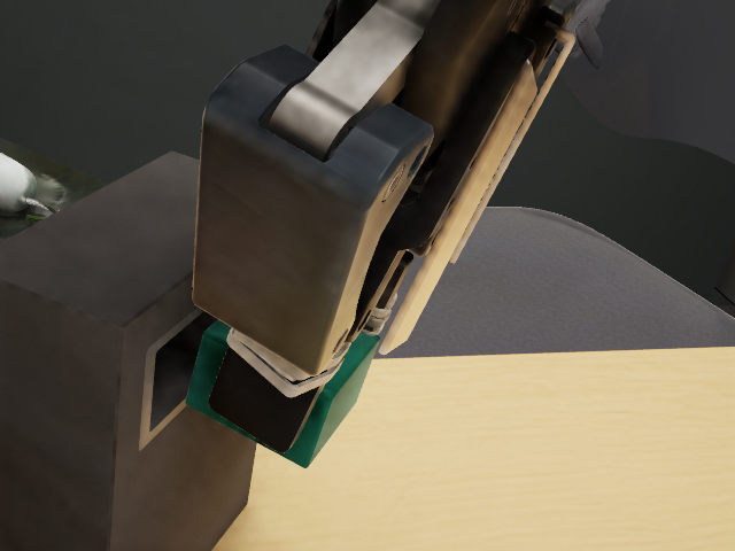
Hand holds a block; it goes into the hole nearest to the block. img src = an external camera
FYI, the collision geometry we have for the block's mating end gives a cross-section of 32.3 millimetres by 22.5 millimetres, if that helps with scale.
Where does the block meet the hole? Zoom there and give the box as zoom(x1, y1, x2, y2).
zoom(140, 190, 440, 490)
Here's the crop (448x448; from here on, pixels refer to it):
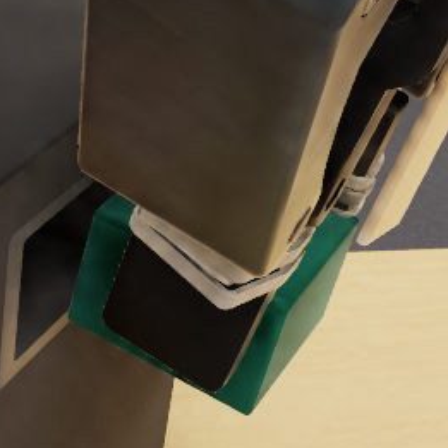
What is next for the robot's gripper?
Swing the block's back end 5° up in the image and 4° closer to the camera, pivoting on its leading end. Move the block 7.7 mm down in the image and 6.8 mm closer to the camera. Then push it straight in.
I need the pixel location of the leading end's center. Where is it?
(128, 222)
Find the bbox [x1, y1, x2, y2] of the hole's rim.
[13, 149, 132, 363]
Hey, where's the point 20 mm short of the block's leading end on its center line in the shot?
(233, 275)
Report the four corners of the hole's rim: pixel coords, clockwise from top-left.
(23, 241), (132, 149), (118, 261), (13, 363)
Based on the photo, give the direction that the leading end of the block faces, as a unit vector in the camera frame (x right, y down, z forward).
[-0.89, -0.42, 0.18]
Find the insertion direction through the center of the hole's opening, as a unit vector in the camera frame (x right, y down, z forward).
[-0.92, -0.32, 0.24]
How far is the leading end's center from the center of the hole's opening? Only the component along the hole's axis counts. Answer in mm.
3.9 mm
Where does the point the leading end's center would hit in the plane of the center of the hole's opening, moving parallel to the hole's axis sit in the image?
(107, 214)
